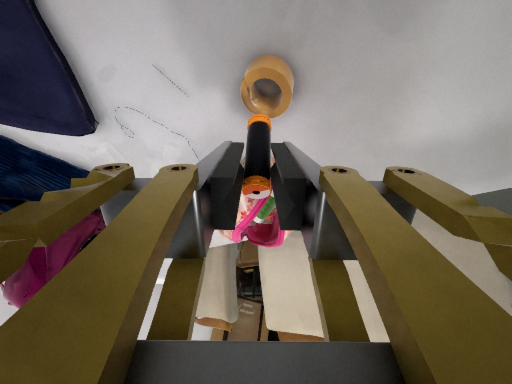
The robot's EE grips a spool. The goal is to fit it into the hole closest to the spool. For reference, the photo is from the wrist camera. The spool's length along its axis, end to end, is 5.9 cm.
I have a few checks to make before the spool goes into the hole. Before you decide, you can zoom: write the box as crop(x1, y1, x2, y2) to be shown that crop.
crop(170, 60, 360, 250)
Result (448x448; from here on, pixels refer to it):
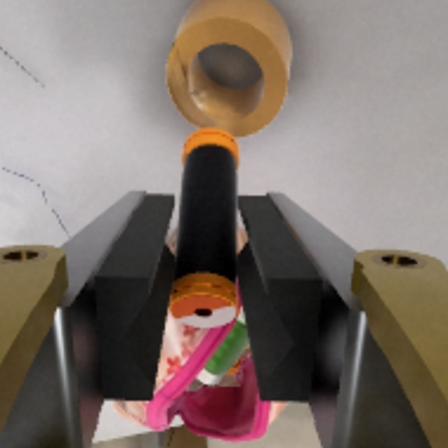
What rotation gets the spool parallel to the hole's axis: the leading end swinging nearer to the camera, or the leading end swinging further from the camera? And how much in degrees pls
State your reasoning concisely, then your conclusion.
Leading end at (211, 149)
50 mm back along its center line: (204, 284)
If it were straight, that would be at (179, 273)
The difference has a component of 6.5 px further from the camera
At about 2.32 px/mm, that's 6.5 / 2.32 = 2.8 mm
Its rear end leans asin(2.8 / 50) = 3° that way, so its leading end points nearer to the camera
Answer: 3 deg further
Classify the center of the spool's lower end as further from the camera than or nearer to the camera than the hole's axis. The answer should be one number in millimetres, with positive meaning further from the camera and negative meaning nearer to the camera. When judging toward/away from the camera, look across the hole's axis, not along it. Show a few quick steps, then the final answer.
Leading end at (211, 149), hole at (225, 84)
Gap along the axis ≈ 36.1 mm
Pushed straight in, it lands at (227, 84)
Its miss has a component of 0.2 px further from the camera
Scale that way ≈ 2.65 px/mm
Offset = 0.2 / 2.65 = 0.1 mm
Answer: +0.1
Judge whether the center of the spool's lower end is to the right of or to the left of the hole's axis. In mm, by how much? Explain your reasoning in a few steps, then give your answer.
Leading end at (211, 149), hole at (225, 84)
Gap along the axis ≈ 36.1 mm
Pushed straight in, it lands at (227, 84)
Its miss has a component of 1.8 px to the right
Scale that way ≈ 2.84 px/mm
Offset = 1.8 / 2.84 = 0.6 mm
Answer: 0.6 mm right
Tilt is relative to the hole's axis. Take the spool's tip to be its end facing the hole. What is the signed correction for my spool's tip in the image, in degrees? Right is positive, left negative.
8°
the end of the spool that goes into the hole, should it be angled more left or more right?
right
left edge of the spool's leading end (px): (183, 144)
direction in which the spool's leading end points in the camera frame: [0.04, -0.87, 0.49]
